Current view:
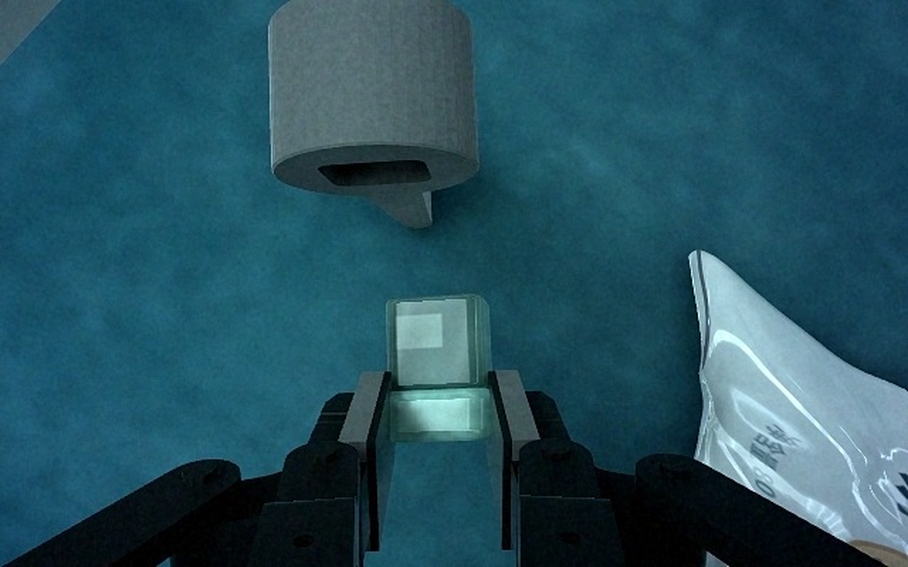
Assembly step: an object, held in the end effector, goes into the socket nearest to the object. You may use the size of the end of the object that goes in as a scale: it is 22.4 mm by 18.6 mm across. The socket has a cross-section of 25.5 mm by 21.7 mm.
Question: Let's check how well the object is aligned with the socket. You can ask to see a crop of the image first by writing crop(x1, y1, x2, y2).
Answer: crop(150, 130, 570, 550)
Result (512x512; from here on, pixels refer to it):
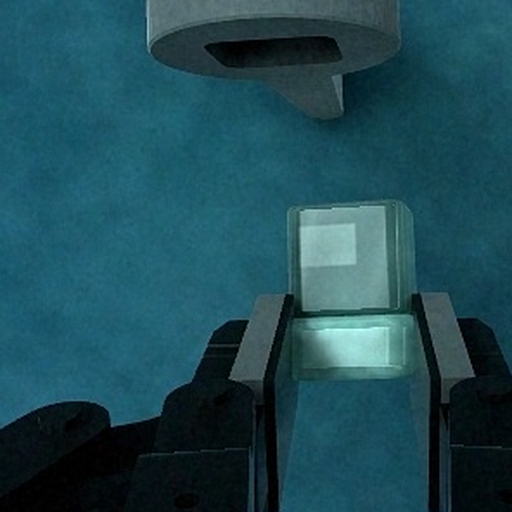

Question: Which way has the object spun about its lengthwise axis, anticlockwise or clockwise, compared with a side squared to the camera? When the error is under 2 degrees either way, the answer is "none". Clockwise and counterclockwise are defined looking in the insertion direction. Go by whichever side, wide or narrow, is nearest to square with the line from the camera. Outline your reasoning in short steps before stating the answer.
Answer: Across its leading end, its midline runs from [296, 212] to [409, 205]
Square to the camera, that would run from [294, 210] to [409, 207]
So it's rolled about 11° anticlockwise
=> anticlockwise

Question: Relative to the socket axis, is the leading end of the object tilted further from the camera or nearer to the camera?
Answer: further

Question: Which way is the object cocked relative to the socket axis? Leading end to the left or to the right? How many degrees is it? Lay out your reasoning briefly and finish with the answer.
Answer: Leading end at [351, 208]
30 mm back along its center line: [356, 366]
If it were straight, that would be at [358, 365]
The difference has a component of 2.3 px to the left
At about 5.28 px/mm, that's 2.3 / 5.28 = 0.4 mm
Its rear end leans asin(0.4 / 30) = 1° that way, so its leading end points to the right
=> 1 degree right

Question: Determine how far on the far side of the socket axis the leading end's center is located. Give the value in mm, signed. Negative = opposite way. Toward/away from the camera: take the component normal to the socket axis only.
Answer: -3.0

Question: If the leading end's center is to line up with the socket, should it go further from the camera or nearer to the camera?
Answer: further

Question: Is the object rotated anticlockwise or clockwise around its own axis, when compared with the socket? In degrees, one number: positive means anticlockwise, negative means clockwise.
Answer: 5

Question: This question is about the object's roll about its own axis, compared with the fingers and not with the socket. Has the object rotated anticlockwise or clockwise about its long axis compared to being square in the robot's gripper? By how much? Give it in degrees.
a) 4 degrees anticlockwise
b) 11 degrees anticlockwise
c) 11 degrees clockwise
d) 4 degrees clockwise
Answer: b

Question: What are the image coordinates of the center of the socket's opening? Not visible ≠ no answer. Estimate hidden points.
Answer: [276, 53]

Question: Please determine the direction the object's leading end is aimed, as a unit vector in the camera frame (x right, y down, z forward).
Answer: [-0.04, -0.98, 0.19]

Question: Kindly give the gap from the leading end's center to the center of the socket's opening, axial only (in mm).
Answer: 32.0

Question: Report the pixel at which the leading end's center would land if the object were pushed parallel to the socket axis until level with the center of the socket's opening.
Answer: [345, 47]

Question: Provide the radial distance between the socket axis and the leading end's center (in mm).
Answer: 14.0
